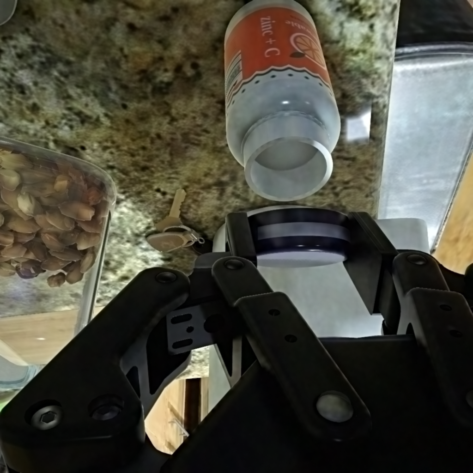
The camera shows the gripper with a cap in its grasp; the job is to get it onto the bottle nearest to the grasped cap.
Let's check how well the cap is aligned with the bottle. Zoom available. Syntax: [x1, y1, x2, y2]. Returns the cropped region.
[190, 90, 410, 310]
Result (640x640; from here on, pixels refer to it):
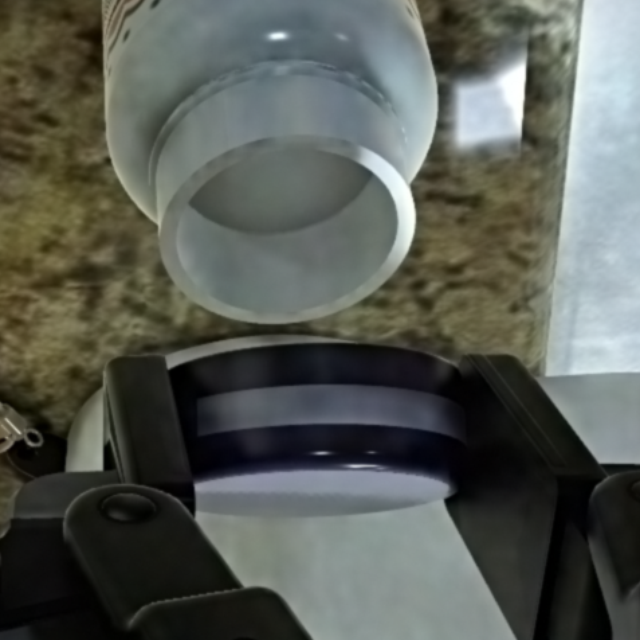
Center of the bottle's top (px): (286, 236)
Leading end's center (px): (304, 383)
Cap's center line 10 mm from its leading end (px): (306, 459)
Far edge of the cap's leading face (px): (315, 417)
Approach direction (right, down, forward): [-0.03, -0.78, 0.63]
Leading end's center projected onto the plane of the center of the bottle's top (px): (284, 246)
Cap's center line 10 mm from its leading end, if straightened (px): (312, 444)

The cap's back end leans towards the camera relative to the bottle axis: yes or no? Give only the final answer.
No

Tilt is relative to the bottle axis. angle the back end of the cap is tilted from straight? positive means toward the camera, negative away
-26°

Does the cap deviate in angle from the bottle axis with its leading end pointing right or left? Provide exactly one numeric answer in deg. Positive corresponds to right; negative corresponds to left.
6

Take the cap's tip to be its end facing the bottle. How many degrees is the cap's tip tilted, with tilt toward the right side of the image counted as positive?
6°

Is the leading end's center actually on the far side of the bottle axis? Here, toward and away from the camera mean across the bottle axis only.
Yes
